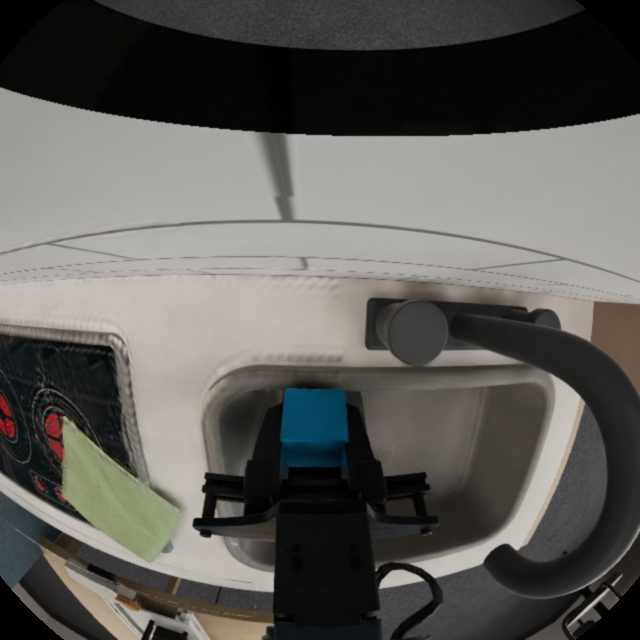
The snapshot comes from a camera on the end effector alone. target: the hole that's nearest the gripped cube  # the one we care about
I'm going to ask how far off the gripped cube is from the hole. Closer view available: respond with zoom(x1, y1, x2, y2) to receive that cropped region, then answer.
zoom(200, 360, 380, 540)
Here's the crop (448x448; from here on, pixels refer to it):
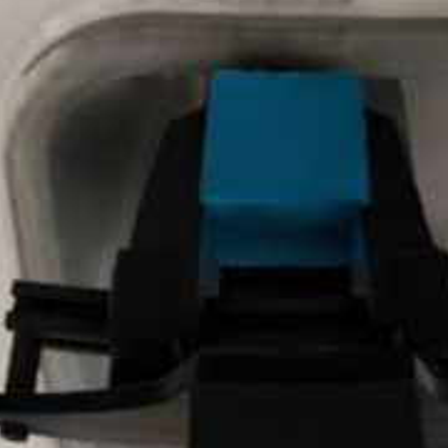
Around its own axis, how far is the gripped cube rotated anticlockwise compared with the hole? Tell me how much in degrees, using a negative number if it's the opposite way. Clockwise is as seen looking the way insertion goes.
1
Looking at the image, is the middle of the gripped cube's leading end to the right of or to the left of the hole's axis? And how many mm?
left, 6.9 mm
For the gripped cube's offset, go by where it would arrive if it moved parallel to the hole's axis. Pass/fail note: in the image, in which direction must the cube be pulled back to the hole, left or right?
Right
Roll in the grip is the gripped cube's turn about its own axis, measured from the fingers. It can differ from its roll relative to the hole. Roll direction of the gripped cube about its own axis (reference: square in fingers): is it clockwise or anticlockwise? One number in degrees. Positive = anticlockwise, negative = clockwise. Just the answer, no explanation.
-2
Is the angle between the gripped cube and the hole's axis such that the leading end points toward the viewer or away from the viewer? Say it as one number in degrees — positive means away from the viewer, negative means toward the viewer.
6
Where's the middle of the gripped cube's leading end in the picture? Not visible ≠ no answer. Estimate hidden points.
(281, 205)
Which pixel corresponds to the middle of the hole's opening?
(310, 222)
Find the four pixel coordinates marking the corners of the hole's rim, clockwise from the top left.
(240, 159), (379, 165), (390, 290), (230, 284)
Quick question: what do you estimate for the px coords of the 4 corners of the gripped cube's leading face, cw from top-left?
(217, 144), (347, 149), (353, 270), (207, 265)
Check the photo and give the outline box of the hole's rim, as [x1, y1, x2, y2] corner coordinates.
[230, 159, 390, 290]
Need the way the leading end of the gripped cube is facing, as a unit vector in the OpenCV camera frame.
[-0.06, 0.79, 0.61]
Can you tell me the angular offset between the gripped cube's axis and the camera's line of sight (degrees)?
28°
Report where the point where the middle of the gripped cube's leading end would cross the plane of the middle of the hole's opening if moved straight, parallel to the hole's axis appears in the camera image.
(280, 220)
